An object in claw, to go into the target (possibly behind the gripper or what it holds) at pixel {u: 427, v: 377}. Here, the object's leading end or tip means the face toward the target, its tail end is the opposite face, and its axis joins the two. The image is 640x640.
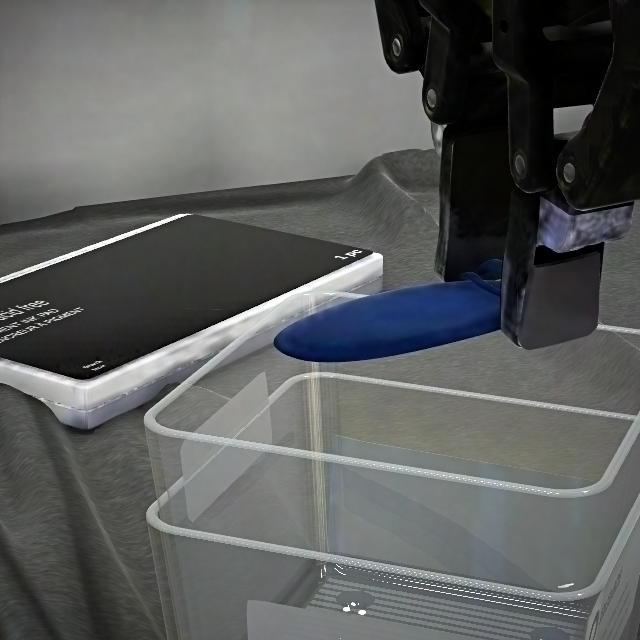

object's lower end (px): (412, 319)
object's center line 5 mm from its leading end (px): (412, 300)
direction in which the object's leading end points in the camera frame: [0.05, 0.87, 0.48]
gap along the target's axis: 10 mm
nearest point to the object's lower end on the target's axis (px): (429, 335)
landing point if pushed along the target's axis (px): (411, 361)

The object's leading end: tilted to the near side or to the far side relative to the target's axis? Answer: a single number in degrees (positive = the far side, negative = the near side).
10

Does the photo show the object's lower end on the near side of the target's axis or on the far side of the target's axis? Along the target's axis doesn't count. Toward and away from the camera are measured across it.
far side

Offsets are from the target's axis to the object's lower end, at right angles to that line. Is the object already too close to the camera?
No

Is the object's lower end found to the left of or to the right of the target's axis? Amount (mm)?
left, 4 mm
